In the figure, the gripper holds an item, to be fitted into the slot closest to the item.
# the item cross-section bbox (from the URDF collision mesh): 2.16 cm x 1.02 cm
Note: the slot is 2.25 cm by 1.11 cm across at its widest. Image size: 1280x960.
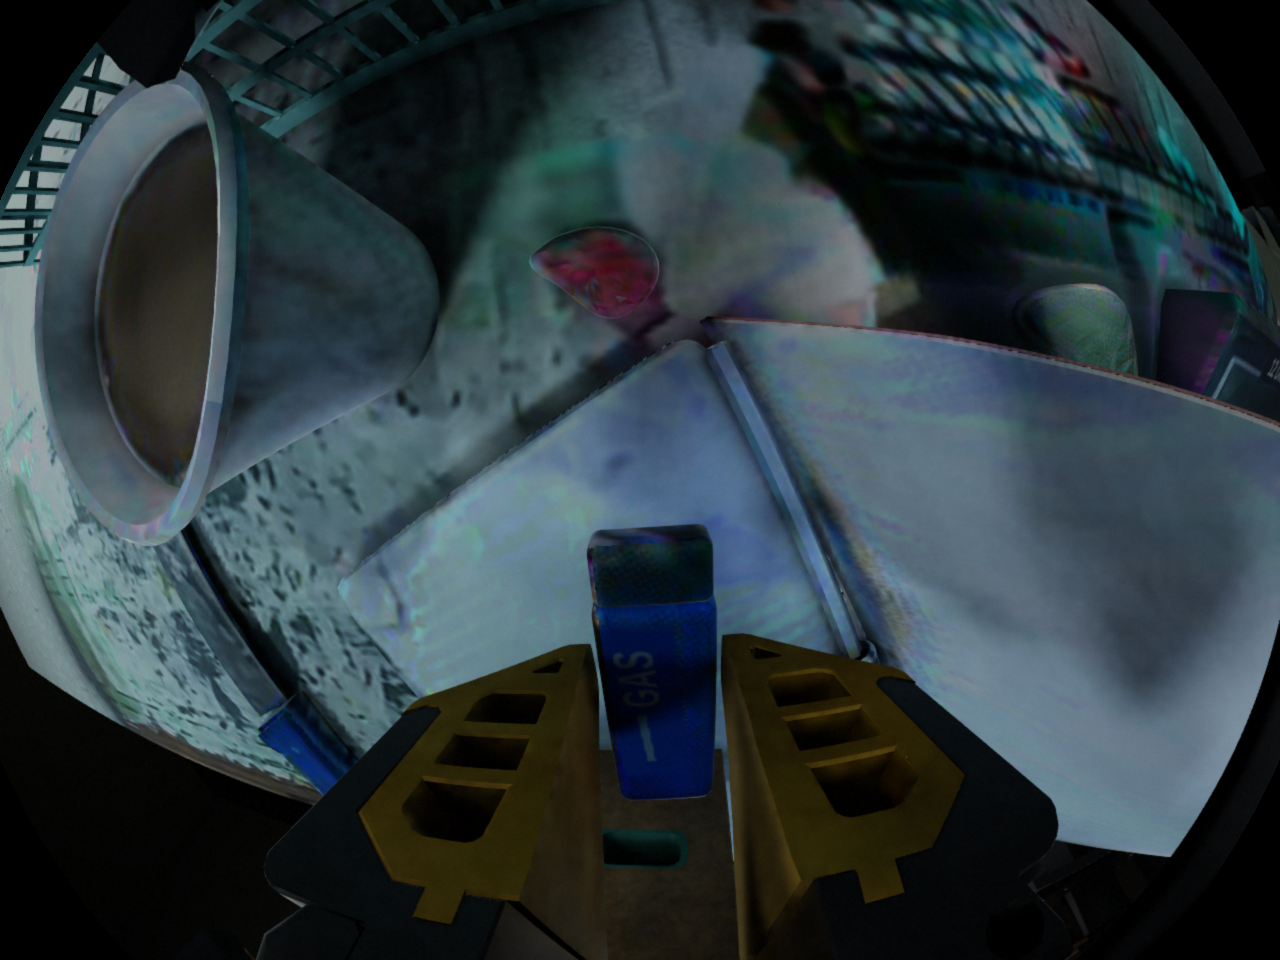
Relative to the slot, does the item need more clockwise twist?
Yes.
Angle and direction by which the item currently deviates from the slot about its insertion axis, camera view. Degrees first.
2° counterclockwise
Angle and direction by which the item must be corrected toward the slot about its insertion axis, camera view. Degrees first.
2° clockwise
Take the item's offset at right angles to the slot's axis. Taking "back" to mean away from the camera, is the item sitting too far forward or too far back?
too far back
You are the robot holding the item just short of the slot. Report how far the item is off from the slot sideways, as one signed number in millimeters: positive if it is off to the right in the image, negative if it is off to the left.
+7.9 mm
